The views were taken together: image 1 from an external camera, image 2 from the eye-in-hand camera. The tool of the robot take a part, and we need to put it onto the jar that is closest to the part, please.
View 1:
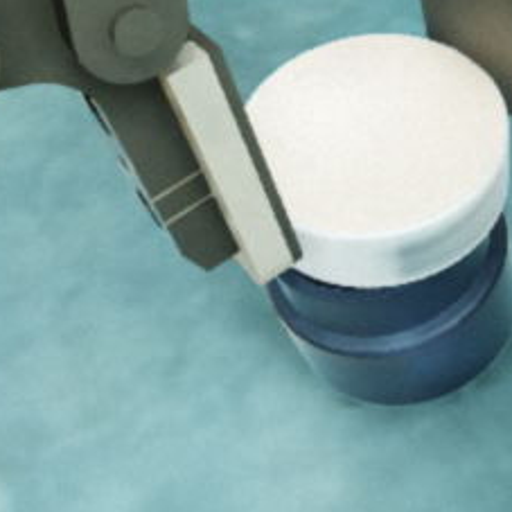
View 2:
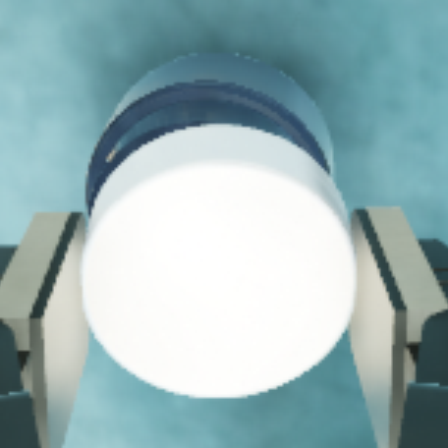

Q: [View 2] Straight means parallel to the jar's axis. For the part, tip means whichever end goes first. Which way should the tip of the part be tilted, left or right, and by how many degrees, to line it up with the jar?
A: Right, 6.4 degrees

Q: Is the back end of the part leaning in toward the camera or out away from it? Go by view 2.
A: away

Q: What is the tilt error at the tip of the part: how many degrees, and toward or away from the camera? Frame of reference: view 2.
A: 3.9° toward the camera

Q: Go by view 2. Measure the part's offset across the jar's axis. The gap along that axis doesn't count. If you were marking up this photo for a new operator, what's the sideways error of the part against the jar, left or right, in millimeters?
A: Right, 3 mm
